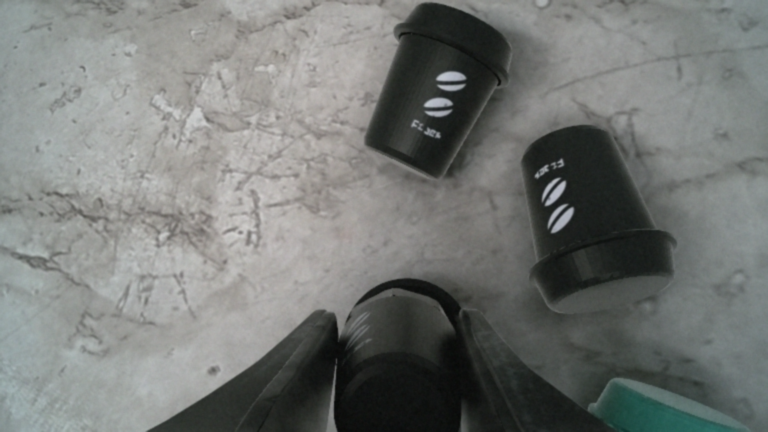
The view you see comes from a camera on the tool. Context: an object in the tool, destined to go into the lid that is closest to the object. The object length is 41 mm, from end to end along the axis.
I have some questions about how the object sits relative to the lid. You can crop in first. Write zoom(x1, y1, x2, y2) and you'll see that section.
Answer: zoom(240, 162, 510, 432)
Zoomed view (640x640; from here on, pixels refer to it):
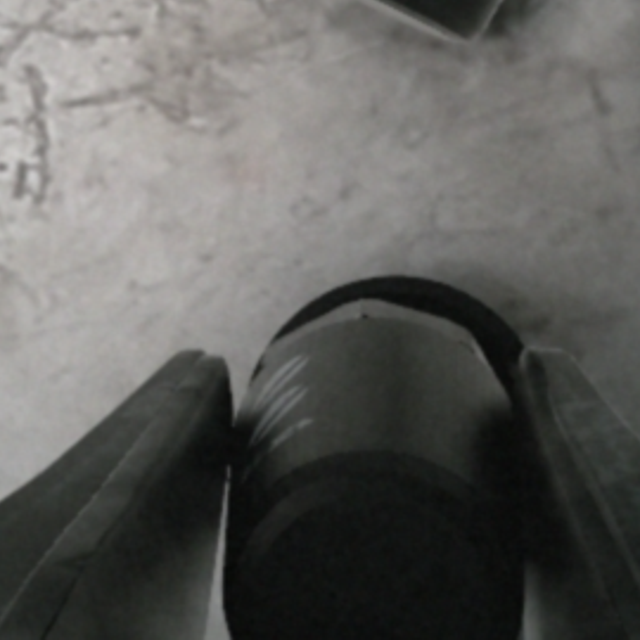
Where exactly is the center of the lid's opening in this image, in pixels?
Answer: (392, 433)
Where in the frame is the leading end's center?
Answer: (377, 430)
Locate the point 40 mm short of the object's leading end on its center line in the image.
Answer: (372, 601)
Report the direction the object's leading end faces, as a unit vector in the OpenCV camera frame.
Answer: [0.03, -0.15, 0.99]
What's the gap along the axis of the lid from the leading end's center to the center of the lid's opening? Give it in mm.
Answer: Can't tell exactly when looking along the axis: about 2 to 20 mm. A side view would help.
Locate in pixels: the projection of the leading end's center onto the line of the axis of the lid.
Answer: (382, 430)
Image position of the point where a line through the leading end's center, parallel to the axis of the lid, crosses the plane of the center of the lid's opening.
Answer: (387, 433)
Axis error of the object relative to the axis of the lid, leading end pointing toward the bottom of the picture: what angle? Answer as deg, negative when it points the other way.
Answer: -23
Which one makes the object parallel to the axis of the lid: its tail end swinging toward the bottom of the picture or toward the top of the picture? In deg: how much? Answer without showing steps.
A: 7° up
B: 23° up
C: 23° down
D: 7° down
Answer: B
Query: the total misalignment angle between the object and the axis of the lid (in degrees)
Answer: 24°
